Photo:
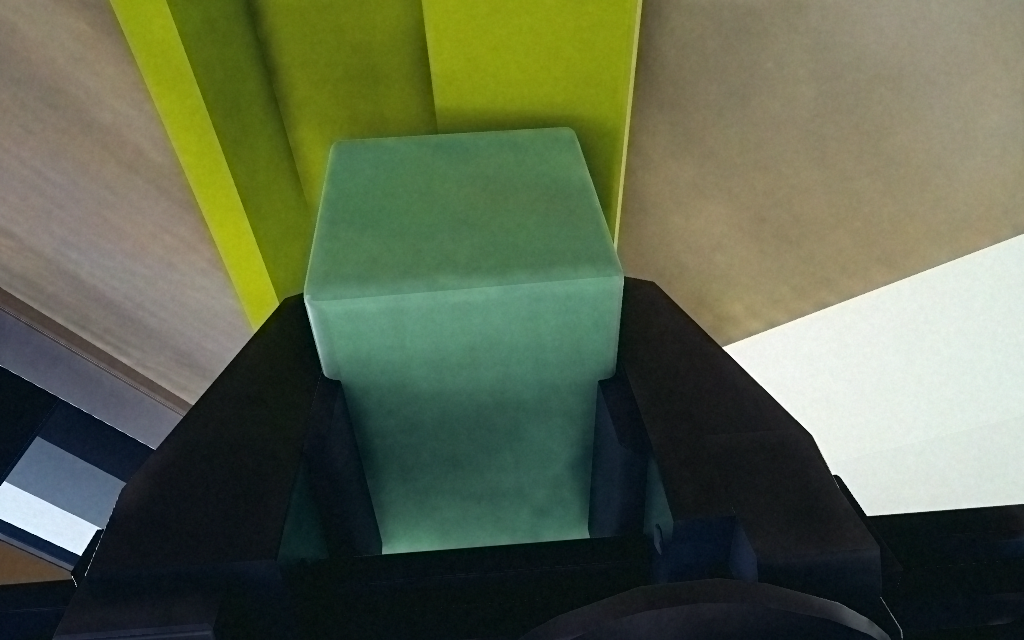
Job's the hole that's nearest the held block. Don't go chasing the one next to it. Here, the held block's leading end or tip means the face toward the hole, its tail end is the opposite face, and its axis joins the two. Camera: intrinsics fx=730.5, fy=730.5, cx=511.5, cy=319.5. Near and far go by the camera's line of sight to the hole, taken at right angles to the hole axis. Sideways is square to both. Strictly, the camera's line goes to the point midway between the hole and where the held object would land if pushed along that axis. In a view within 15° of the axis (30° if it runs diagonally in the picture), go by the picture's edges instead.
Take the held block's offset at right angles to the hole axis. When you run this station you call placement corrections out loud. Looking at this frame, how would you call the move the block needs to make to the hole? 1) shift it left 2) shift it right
1
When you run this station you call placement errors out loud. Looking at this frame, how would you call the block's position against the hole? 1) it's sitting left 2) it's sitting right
2
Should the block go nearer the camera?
Yes
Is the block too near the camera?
No
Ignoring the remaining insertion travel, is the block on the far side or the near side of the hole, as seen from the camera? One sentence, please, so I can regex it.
It is on the far side.
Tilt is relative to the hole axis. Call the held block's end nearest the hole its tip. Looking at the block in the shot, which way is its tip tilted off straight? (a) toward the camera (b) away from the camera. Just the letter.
b
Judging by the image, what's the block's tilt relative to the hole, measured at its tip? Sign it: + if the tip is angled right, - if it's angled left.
-11.1°
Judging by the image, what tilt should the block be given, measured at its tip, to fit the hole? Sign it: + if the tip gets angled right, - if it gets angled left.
11.1°
